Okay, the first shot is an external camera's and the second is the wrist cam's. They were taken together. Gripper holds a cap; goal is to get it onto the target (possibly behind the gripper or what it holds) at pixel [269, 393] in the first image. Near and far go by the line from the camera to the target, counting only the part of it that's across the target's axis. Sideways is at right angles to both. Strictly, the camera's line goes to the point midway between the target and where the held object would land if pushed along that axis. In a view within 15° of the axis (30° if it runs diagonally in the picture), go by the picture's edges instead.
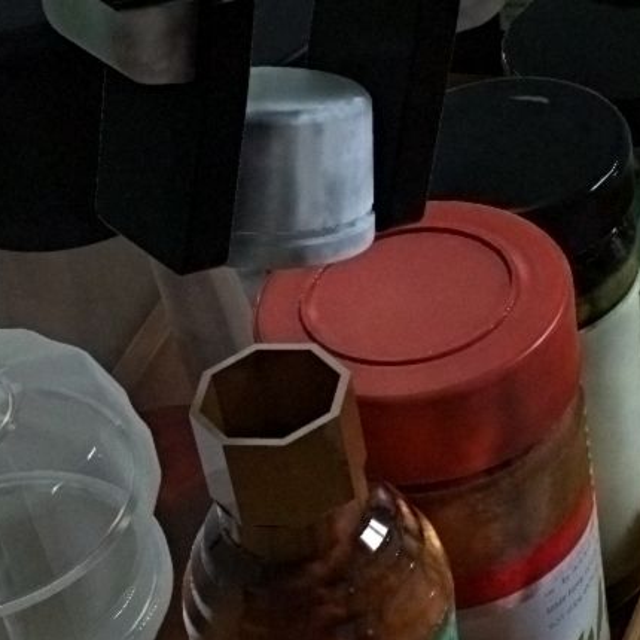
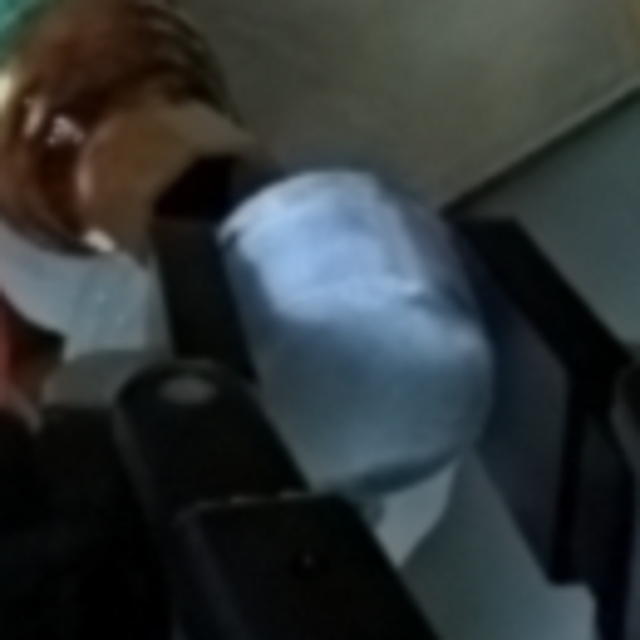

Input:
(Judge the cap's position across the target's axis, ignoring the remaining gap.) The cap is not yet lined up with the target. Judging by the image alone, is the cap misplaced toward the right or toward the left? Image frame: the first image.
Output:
Toward the right
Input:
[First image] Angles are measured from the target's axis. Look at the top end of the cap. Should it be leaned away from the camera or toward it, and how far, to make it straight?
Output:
Toward the camera, 17 degrees
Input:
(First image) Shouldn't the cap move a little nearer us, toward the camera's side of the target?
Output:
No
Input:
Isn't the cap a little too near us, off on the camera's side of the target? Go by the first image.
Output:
Yes
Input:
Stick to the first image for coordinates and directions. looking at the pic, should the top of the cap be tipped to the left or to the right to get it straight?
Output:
left
